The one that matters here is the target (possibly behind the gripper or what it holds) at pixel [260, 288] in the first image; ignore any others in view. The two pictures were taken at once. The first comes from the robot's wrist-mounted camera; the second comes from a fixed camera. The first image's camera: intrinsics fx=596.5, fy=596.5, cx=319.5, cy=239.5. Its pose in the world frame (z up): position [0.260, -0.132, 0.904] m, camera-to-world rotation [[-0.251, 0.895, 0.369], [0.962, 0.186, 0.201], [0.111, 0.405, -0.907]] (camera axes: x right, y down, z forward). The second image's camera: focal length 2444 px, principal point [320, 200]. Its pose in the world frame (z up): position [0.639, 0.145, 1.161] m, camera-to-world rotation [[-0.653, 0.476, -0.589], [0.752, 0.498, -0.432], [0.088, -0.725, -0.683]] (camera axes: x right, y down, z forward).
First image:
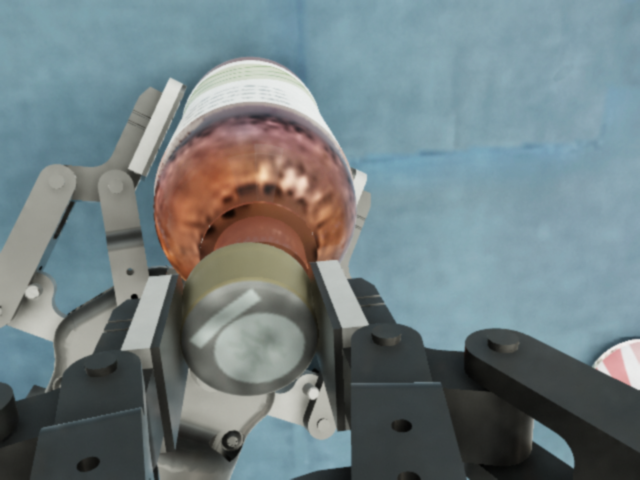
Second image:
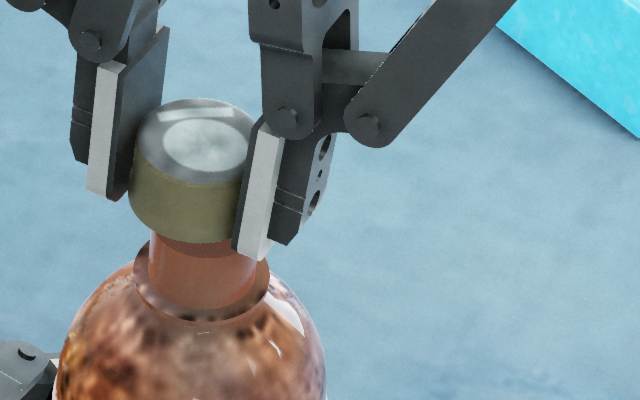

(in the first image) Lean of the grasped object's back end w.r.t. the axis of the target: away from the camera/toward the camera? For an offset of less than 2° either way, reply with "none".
none
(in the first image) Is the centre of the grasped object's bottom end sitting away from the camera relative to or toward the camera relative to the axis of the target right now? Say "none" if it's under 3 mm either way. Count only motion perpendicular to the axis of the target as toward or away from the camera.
none
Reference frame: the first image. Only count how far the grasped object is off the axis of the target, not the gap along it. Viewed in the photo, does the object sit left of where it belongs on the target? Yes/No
Yes
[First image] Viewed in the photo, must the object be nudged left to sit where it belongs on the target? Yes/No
No
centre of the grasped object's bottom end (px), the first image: [248, 301]
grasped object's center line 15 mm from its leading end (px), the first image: [250, 335]
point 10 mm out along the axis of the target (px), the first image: [261, 308]
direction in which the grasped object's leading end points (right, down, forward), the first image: [-0.13, -0.39, 0.91]
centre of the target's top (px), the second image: [206, 219]
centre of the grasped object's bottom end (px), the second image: [195, 196]
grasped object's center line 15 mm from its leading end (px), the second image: [200, 147]
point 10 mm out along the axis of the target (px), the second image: [208, 188]
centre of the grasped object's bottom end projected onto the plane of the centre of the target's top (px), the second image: [194, 215]
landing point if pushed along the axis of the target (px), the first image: [248, 289]
